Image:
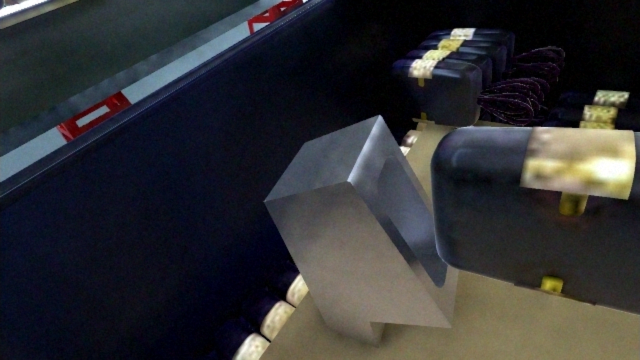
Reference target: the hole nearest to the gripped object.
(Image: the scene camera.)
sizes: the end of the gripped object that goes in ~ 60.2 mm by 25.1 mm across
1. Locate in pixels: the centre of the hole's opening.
(417, 223)
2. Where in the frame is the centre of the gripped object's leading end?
(436, 199)
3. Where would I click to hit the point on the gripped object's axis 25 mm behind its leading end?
(508, 210)
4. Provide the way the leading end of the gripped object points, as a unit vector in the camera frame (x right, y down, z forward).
[-0.84, -0.12, 0.54]
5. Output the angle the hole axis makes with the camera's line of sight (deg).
65
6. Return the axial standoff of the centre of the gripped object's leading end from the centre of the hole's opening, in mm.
9.5
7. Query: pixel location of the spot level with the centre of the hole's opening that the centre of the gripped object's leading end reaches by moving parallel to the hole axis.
(413, 203)
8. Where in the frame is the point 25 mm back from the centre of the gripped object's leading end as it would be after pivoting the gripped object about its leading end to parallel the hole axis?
(505, 188)
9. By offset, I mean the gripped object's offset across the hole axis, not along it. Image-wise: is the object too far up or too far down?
Too far up
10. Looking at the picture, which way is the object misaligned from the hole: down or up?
Up
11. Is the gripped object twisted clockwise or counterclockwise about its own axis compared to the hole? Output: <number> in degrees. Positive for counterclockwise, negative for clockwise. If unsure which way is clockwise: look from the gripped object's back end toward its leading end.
-3
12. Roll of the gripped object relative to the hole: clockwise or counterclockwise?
Clockwise
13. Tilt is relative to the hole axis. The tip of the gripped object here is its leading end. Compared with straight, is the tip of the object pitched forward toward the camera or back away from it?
The tip is pitched forward toward the camera.
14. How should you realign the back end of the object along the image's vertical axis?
Tilt it up
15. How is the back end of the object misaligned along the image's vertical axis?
Tilted down
